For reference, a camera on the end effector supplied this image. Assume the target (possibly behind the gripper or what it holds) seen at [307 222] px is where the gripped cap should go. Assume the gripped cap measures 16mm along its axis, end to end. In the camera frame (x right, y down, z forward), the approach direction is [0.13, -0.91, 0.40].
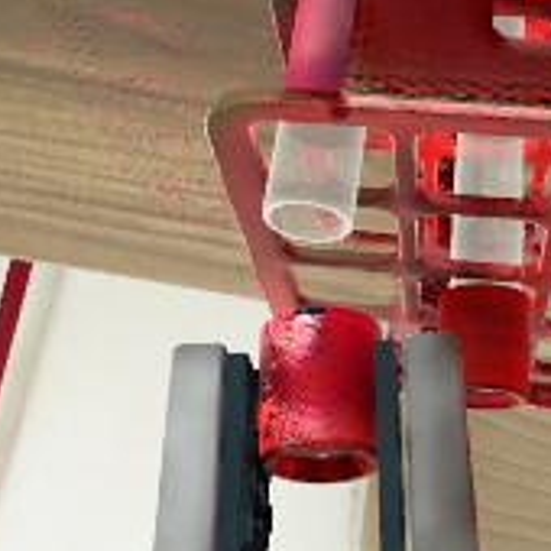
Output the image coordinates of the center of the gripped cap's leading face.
(321, 332)
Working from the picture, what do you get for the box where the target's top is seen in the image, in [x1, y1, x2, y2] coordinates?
[261, 199, 353, 243]
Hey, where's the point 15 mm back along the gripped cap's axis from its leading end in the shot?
(321, 454)
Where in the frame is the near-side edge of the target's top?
(309, 201)
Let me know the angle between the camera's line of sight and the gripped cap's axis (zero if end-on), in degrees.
64°
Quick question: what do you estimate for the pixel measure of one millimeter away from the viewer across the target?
3.6
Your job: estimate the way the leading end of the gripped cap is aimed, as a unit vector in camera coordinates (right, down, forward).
[-0.01, -0.88, 0.47]
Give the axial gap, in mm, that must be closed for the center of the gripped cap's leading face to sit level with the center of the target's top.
14 mm
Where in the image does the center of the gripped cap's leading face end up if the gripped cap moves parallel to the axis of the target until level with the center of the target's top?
(337, 227)
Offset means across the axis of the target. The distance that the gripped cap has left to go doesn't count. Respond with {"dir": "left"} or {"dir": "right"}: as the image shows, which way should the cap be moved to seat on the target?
{"dir": "left"}
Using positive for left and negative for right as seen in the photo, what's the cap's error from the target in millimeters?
-4 mm
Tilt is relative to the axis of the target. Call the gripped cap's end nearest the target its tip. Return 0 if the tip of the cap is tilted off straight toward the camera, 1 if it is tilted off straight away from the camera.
1
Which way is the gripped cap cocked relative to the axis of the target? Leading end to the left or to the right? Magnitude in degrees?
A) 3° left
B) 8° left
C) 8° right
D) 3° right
B
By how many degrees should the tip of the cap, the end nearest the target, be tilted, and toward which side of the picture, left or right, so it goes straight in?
8° to the right
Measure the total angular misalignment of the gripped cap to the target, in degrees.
9°
